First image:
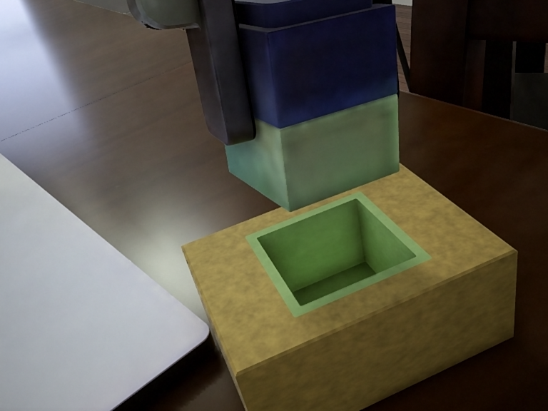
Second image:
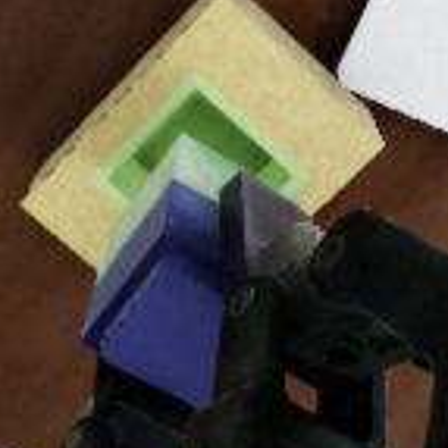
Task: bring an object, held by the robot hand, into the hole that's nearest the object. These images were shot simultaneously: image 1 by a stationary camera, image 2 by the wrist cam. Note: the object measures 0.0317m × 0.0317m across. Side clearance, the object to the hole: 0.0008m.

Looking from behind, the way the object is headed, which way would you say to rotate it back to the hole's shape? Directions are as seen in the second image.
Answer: Clockwise.

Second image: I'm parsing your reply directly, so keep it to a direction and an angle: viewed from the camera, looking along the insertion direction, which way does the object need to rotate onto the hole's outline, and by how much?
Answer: clockwise 10°
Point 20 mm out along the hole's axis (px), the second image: (195, 210)

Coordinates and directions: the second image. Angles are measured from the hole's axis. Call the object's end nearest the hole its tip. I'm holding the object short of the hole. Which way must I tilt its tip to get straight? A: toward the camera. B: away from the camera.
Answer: B

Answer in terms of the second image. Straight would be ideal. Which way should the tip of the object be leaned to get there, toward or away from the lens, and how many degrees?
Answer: Away from the lens, 9°
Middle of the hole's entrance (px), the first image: (331, 246)
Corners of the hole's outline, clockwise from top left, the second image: (195, 87), (294, 176), (203, 263), (106, 179)
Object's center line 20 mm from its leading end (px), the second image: (198, 270)
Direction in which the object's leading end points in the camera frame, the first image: [0.12, 0.89, 0.44]
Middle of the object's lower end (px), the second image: (204, 218)
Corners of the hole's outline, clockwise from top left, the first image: (256, 237), (356, 198), (417, 256), (300, 306)
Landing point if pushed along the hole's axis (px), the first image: (324, 244)
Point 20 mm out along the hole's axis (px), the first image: (320, 186)

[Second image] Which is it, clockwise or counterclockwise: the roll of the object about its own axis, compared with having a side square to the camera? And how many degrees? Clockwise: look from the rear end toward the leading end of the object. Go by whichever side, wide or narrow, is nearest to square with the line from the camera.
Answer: 27° clockwise

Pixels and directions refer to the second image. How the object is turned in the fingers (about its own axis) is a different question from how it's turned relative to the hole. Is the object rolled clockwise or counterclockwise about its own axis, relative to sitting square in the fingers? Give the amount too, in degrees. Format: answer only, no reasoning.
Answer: 9° counterclockwise
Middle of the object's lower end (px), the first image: (310, 172)
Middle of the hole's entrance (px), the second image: (199, 178)
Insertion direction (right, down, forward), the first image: [0.20, 0.81, 0.55]
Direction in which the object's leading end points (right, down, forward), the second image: [0.01, -0.35, 0.94]
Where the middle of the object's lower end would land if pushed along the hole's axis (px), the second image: (208, 180)

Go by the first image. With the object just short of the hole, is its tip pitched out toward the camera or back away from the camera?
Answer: Out toward the camera

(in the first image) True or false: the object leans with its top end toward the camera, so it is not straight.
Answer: False

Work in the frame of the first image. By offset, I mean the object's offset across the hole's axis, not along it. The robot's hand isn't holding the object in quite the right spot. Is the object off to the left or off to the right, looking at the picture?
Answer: It's off to the left.

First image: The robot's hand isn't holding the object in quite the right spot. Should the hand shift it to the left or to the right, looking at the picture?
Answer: It should shift it to the right.
